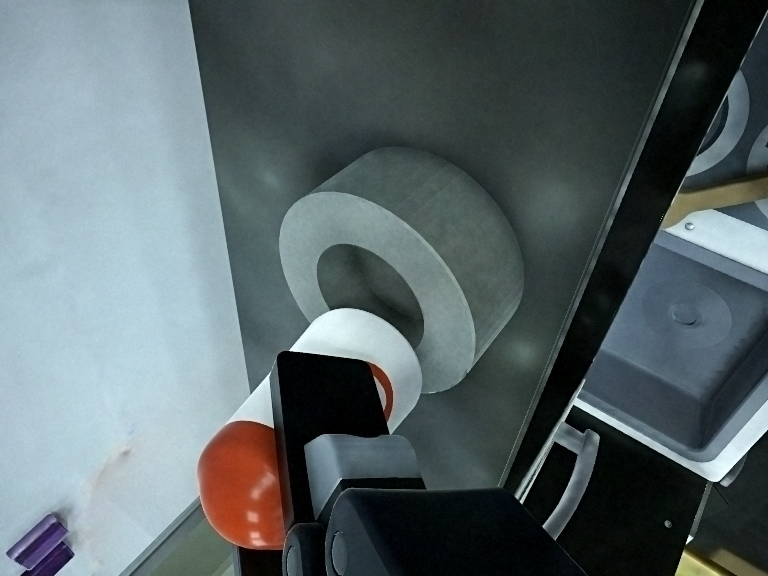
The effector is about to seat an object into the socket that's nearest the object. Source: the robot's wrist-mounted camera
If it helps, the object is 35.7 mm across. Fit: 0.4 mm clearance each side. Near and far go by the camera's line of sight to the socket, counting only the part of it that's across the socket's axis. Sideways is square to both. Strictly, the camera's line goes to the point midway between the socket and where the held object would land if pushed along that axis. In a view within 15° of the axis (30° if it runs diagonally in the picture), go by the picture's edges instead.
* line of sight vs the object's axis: 43 deg
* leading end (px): [363, 363]
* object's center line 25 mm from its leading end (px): [317, 418]
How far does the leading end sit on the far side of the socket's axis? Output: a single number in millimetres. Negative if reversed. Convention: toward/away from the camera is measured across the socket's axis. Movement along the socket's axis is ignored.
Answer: 7.9
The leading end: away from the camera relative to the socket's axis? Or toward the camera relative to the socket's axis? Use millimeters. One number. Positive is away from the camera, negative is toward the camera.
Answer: 7.9
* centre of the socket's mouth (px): [368, 301]
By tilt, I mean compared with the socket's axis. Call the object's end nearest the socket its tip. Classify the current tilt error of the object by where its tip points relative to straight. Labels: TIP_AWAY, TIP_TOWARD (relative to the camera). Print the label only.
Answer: TIP_AWAY
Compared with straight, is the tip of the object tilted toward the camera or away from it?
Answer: The tip is tilted 16° away from the camera.
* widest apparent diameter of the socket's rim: 133 px
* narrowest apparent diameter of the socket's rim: 77 px
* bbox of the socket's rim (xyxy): [317, 244, 424, 354]
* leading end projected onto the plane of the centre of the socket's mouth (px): [385, 341]
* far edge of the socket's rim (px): [344, 327]
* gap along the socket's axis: 10.1 mm
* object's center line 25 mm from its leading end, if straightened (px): [303, 426]
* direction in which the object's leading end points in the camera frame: [0.42, -0.43, 0.80]
